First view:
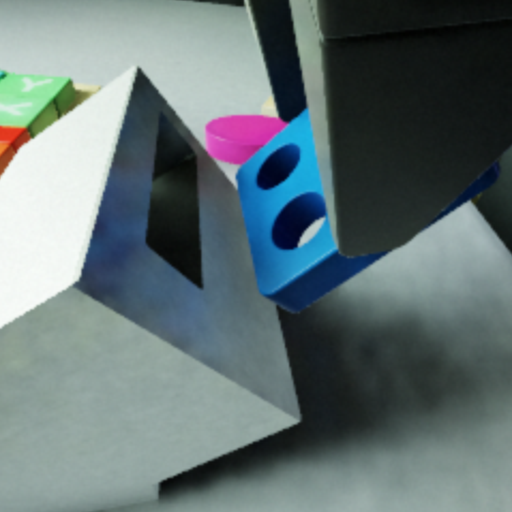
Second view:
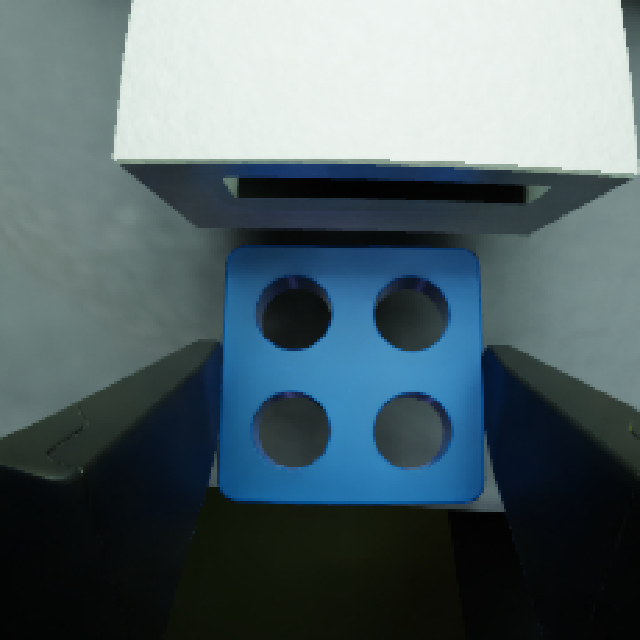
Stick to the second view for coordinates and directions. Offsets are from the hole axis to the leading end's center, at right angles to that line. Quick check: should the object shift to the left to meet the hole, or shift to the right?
It should shift to the right.
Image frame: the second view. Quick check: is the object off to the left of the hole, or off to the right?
It's off to the left.
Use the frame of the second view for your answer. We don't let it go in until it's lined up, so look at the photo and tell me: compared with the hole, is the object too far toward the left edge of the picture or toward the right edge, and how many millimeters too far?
Toward the left edge, 5.5 mm
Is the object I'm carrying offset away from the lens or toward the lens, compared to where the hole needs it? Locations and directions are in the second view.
It's offset away from the lens.
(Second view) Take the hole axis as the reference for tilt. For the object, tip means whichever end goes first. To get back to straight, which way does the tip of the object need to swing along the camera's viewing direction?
Toward the camera
